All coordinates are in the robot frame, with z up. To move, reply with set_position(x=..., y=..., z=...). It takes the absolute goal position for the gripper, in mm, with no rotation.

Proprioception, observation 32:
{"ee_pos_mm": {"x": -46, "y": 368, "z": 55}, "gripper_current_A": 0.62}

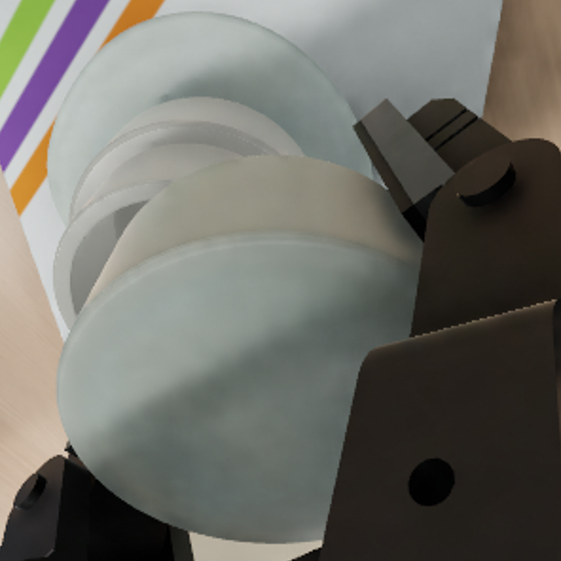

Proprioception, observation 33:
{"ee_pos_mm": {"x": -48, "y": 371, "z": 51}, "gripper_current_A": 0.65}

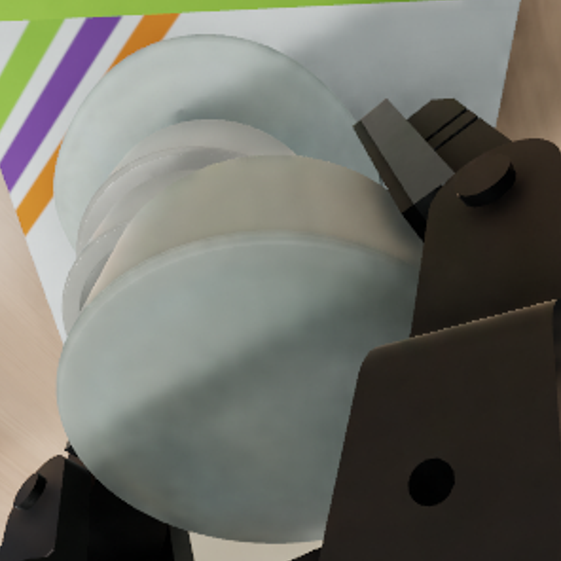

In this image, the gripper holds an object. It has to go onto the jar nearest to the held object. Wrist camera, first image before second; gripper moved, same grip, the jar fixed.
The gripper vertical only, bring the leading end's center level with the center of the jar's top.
set_position(x=-48, y=371, z=49)
